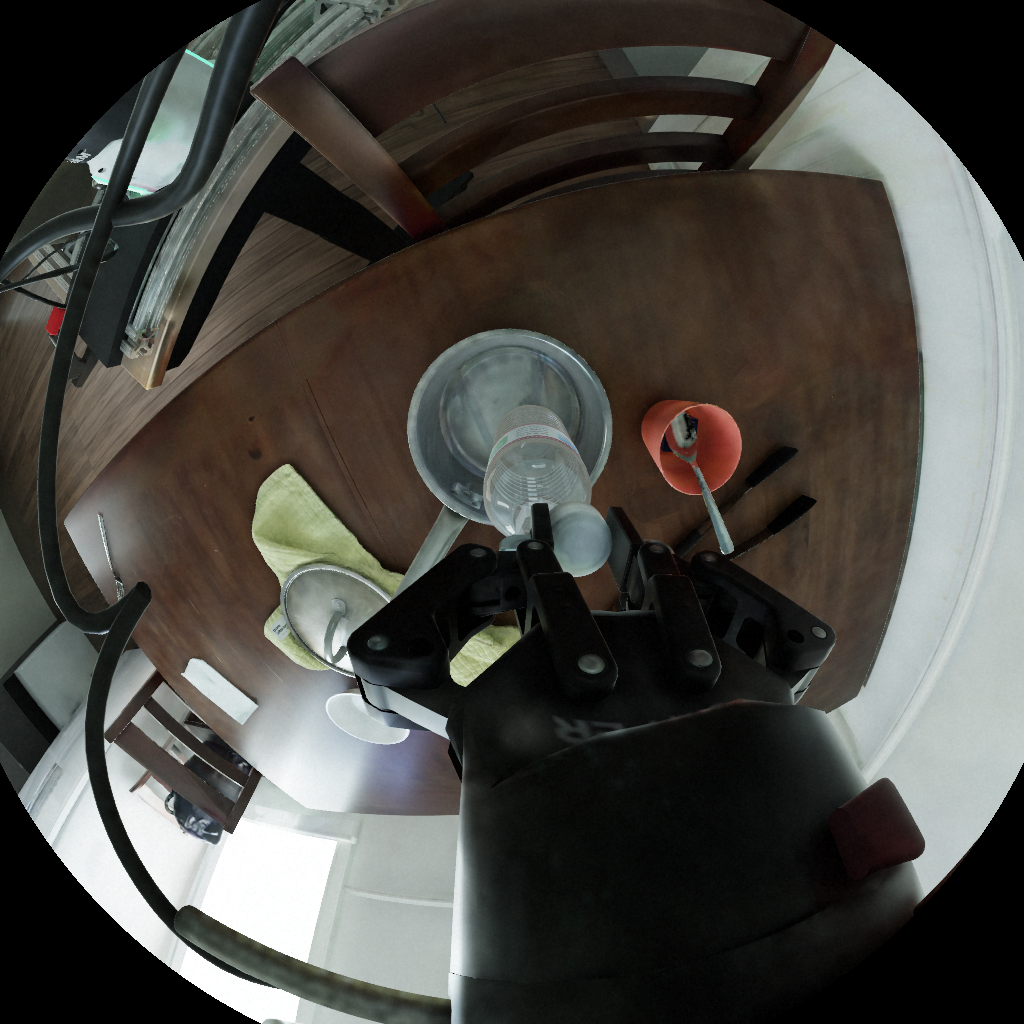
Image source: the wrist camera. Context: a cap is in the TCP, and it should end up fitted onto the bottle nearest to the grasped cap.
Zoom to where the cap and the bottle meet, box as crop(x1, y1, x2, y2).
crop(470, 430, 670, 630)
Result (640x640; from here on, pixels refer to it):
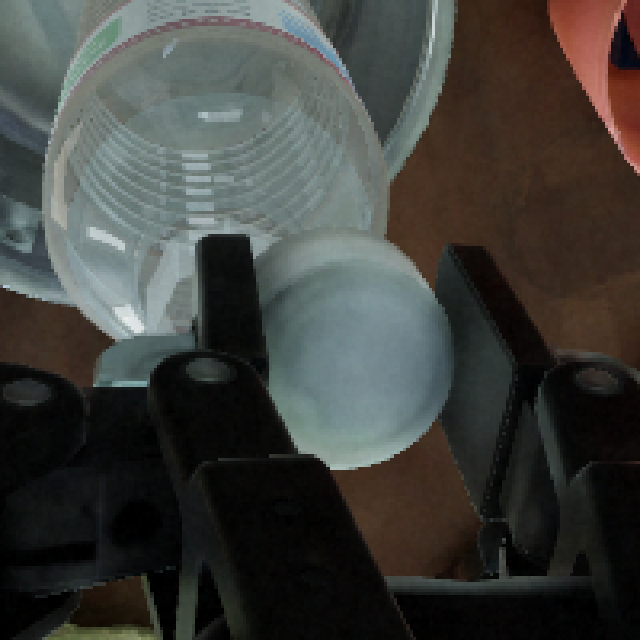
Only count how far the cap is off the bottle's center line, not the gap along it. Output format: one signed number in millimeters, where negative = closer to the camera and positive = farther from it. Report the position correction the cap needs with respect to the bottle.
2.2
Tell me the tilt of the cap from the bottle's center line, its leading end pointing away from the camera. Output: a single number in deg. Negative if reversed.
7
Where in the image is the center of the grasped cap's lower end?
(328, 327)
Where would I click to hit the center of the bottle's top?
(229, 328)
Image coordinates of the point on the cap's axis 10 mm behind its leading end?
(340, 352)
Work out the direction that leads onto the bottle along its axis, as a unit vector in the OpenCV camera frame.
[0.02, -0.42, 0.91]
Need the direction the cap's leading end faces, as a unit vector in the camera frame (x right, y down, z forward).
[-0.01, -0.29, 0.96]
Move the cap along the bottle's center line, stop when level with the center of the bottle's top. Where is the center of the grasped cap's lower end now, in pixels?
(321, 297)
